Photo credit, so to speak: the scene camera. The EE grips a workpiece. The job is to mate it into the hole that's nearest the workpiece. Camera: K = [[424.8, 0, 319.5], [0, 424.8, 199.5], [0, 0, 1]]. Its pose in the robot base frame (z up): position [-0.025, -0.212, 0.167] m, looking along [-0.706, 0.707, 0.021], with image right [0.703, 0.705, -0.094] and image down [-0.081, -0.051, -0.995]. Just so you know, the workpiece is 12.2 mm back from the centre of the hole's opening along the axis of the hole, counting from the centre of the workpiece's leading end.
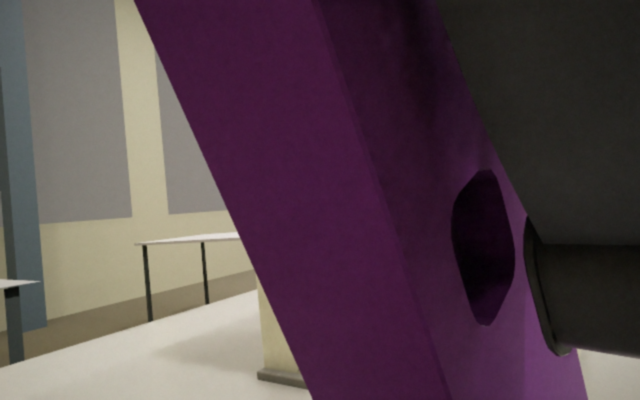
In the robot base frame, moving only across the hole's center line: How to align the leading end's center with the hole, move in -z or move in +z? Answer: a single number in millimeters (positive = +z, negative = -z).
+2.7
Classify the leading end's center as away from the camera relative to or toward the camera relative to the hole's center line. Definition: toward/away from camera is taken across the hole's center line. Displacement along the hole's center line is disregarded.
Toward
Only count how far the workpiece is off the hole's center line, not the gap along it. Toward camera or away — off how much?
2.6 mm toward the camera.
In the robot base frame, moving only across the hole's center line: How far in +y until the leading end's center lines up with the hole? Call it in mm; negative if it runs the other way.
+3.0
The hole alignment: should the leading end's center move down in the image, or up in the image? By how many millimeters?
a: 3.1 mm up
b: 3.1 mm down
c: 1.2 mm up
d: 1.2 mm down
a
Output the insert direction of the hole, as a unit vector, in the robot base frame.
[-1.00, -0.05, 0.00]
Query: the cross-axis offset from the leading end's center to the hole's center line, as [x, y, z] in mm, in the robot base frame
[-0.1, 3.0, 2.7]
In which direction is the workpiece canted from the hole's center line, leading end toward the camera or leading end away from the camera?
Away
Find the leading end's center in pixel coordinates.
(552, 260)
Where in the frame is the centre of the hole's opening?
(487, 243)
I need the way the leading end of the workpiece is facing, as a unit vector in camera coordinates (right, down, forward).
[-0.69, 0.06, 0.72]
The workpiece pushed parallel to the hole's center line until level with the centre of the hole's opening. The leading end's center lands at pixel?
(482, 259)
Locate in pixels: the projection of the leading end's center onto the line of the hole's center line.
(555, 242)
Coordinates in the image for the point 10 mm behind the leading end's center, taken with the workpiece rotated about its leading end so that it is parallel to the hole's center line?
(621, 260)
